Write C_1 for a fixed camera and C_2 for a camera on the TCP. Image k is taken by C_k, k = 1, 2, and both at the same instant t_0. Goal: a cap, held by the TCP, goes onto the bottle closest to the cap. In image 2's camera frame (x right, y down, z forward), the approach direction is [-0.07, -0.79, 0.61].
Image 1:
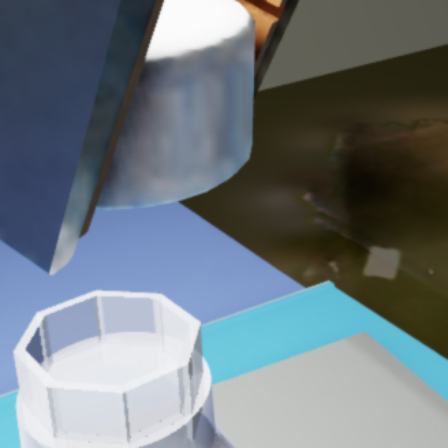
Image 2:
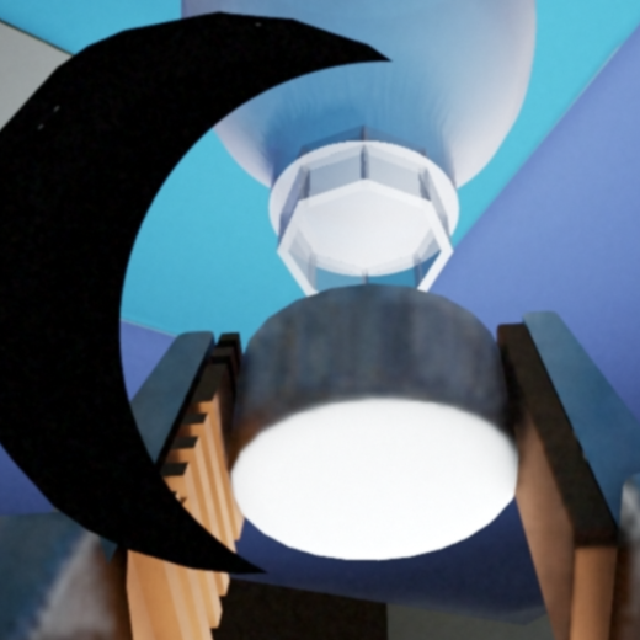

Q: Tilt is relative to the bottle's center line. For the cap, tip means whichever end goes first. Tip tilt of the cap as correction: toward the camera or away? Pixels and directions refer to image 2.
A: As correction, the tip should be tilted 3° toward the camera.

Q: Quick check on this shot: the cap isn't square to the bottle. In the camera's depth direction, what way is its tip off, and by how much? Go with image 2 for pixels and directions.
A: Away from the camera, 3°

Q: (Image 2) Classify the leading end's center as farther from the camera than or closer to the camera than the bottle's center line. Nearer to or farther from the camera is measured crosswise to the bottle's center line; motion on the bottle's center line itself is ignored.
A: closer

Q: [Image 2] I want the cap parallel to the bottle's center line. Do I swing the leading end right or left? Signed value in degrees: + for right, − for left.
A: 0

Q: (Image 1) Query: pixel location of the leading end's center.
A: (119, 154)

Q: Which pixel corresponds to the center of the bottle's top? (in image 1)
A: (107, 336)

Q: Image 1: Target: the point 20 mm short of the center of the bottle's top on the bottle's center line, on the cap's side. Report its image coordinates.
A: (91, 196)

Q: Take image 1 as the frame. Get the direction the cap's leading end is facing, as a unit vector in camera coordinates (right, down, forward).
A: [0.05, 0.88, 0.46]

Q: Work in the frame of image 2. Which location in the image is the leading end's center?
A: (373, 375)

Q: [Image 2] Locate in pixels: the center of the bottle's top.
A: (366, 252)

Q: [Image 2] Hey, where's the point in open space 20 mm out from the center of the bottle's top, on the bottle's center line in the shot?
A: (369, 361)

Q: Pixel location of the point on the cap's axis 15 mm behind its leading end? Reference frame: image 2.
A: (376, 484)

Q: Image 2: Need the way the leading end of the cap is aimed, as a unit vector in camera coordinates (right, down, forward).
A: [-0.08, -0.75, 0.65]

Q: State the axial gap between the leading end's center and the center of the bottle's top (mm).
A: 26 mm

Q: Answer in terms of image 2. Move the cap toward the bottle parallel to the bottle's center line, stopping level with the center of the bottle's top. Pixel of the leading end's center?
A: (368, 223)

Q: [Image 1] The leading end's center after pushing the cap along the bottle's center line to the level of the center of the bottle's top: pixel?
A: (138, 348)

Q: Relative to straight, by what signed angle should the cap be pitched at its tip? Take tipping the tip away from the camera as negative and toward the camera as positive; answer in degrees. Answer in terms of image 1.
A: +2°

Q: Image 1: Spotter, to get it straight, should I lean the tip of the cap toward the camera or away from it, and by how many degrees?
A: Toward the camera, 2°

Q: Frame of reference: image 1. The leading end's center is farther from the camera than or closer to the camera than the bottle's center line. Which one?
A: closer
